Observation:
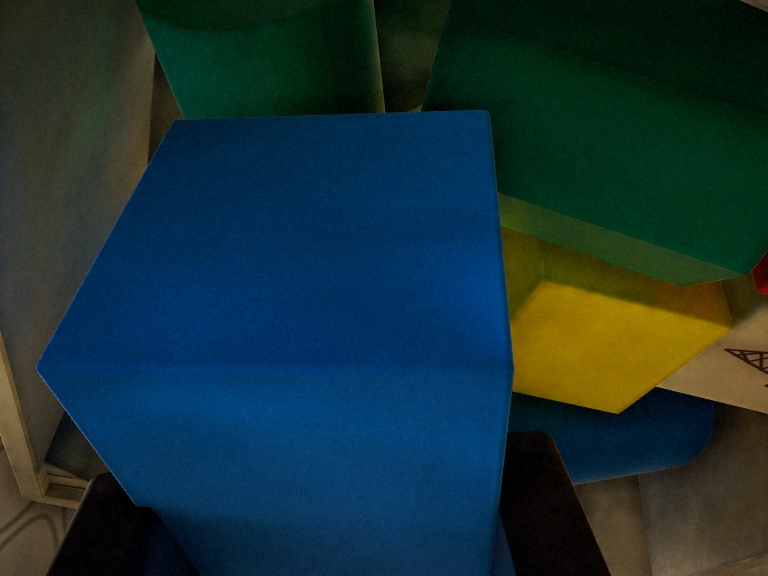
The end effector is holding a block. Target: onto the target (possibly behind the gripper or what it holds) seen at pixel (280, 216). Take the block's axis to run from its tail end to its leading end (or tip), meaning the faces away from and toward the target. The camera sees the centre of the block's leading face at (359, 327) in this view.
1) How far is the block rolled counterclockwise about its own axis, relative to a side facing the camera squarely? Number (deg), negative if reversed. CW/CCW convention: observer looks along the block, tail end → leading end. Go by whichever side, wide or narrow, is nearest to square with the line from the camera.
10
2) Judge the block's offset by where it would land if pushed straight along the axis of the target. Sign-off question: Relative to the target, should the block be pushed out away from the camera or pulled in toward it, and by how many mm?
Out away from the camera, 6 mm
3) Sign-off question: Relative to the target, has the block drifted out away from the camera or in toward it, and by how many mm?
In toward the camera, 6 mm
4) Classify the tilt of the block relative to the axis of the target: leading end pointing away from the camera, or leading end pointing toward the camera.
Away
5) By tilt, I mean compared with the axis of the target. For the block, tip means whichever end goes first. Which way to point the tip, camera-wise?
Toward the camera.
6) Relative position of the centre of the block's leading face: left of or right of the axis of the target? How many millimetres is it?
Right, 13 mm
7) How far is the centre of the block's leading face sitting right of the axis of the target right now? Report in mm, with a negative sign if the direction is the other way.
13
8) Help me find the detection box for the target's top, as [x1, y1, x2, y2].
[186, 28, 344, 328]
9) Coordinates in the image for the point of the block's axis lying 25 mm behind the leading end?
(335, 526)
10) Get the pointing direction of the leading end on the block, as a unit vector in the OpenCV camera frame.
[0.06, -0.71, 0.70]
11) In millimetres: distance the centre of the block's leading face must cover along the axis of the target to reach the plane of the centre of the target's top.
21 mm
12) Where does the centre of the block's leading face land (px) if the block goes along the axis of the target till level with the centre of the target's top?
(375, 206)
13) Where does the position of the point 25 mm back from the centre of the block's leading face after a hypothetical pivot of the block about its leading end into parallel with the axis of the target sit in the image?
(332, 538)
